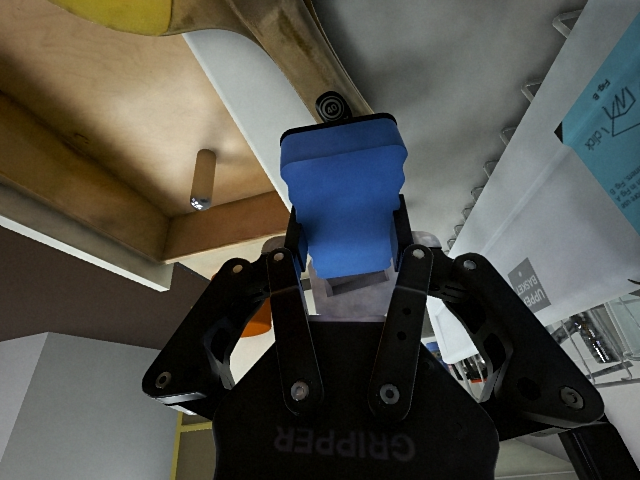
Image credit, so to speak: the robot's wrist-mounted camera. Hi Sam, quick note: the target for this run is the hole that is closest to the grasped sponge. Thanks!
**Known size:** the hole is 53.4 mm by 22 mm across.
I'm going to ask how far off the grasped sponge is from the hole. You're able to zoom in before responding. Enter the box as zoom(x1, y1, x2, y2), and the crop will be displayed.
zoom(200, 60, 480, 340)
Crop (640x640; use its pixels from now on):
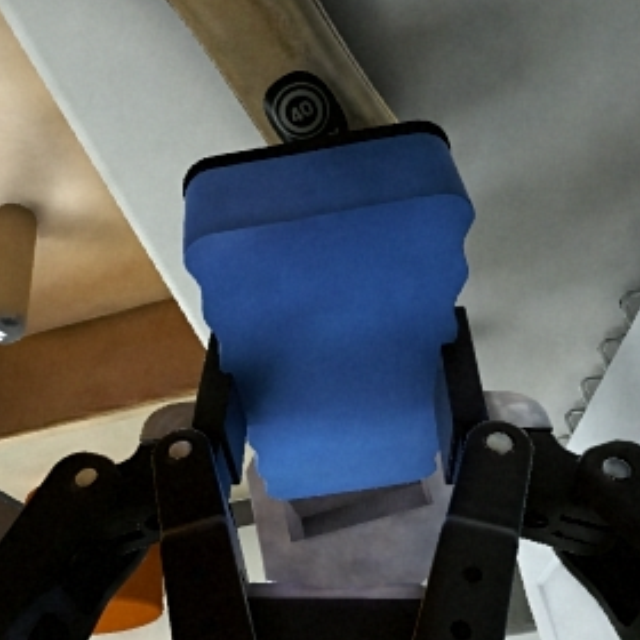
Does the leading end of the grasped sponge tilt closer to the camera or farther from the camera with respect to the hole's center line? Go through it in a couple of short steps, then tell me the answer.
If it were straight, the grasped sponge would be seen about 25° from end-on
It's seen about 29° from end-on
Its tail end leans 29 - 25 = 4° farther from the camera, so its leading end points closer to the camera
=> Closer
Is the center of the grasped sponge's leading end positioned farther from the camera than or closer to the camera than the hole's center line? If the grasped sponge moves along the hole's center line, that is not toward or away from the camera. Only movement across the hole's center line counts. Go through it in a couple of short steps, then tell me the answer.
Leading end at (347, 461), hole at (353, 495)
Gap along the axis ≈ 34.8 mm
Pushed straight in, it lands at (363, 498)
Its miss has a component of 6.5 px closer to the camera
Scale that way ≈ 2.57 px/mm
Offset = 6.5 / 2.57 = 2.5 mm
=> Closer
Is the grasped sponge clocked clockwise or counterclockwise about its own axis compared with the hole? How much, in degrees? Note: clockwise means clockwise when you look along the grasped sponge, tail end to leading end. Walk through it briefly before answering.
Across its leading end, its midline runs from (276, 472) to (420, 450)
Matched to the hole, that would run from (277, 477) to (418, 445)
So it's rolled about 5° clockwise
=> 5° clockwise
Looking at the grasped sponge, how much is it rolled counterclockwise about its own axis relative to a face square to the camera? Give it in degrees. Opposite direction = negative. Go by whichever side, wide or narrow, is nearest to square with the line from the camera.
4
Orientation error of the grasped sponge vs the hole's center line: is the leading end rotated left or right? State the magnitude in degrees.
8° left
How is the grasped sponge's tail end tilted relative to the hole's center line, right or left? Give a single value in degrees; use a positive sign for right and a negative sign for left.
8
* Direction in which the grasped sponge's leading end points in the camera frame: [0.15, 0.55, 0.82]
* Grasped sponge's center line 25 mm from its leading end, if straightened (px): (333, 427)
